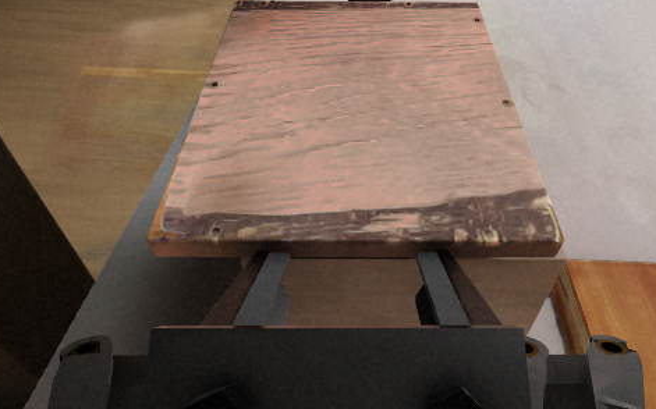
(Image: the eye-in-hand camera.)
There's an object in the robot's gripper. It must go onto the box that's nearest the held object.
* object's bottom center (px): [356, 107]
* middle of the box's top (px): [393, 135]
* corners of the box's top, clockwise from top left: [283, 58], [488, 59], [569, 260], [238, 258]
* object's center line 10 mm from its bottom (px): [356, 91]
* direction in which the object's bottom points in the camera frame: [-0.01, 0.71, 0.70]
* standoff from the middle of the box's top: 38 mm
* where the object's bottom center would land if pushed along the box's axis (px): [356, 161]
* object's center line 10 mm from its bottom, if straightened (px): [356, 90]
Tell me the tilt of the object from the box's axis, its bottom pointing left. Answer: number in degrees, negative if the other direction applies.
0
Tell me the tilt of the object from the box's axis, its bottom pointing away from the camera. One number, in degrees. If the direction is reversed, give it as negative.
+4
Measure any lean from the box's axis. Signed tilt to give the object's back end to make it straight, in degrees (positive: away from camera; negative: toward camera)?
+4°
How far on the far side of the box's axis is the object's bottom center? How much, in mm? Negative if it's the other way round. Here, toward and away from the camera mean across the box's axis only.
-23
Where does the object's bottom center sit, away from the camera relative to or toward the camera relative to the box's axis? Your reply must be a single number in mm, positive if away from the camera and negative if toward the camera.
-23
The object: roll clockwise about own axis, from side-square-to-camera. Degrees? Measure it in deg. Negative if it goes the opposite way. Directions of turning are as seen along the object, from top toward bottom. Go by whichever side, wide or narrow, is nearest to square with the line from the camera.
0
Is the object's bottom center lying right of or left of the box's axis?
left
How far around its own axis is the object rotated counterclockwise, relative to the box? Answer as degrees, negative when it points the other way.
0
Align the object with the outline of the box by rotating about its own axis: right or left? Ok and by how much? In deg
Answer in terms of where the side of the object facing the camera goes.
0°
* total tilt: 4°
